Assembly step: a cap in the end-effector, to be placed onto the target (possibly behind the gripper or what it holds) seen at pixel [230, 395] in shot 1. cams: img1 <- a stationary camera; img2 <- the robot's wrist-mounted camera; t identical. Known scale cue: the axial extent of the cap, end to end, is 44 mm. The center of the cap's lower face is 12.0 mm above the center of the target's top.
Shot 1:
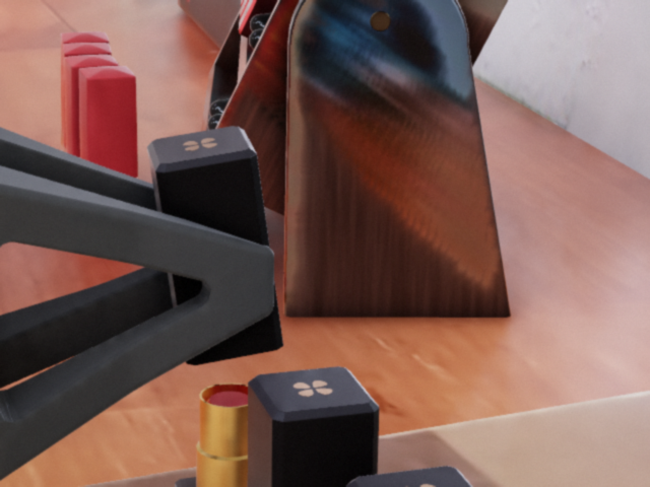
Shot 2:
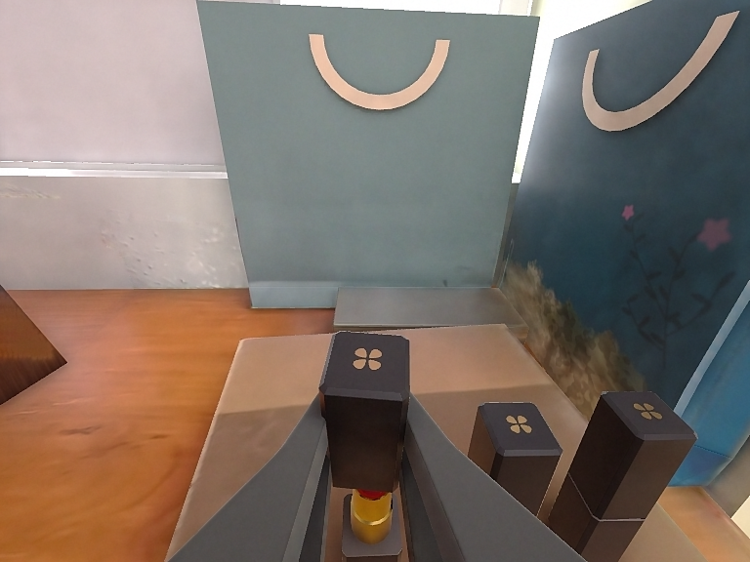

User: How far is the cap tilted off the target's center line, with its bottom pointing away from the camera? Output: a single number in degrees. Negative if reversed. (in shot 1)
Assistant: 2
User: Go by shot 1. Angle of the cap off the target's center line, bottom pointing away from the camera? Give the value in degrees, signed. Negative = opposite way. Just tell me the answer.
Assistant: 2
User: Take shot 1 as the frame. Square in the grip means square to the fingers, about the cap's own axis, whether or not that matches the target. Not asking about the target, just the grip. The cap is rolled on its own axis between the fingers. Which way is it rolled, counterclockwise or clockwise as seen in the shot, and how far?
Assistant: Clockwise, 7°
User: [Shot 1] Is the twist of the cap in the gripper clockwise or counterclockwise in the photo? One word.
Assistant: clockwise
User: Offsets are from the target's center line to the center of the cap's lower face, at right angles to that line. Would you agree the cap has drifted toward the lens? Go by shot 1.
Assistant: No
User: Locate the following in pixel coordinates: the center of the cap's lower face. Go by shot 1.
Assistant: (229, 339)
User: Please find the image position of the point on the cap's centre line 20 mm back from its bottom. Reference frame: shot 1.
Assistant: (216, 252)
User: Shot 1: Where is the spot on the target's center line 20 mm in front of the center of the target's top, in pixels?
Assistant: (230, 308)
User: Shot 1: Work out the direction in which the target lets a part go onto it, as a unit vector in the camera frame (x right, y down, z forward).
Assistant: [-0.02, 0.95, 0.32]
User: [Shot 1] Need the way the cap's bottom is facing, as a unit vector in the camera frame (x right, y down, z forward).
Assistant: [0.12, 0.93, 0.36]
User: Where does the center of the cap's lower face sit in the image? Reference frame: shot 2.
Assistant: (366, 454)
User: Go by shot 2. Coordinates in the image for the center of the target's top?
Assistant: (372, 480)
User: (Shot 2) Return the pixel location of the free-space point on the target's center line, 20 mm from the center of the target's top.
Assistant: (374, 438)
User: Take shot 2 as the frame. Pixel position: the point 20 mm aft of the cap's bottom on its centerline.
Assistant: (366, 417)
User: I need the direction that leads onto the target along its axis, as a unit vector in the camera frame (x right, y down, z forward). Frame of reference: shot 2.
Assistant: [-0.03, 0.90, 0.44]
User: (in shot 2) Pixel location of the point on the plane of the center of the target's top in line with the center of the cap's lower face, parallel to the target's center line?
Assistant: (365, 479)
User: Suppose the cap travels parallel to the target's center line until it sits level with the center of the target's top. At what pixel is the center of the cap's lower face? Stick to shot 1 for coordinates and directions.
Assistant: (229, 390)
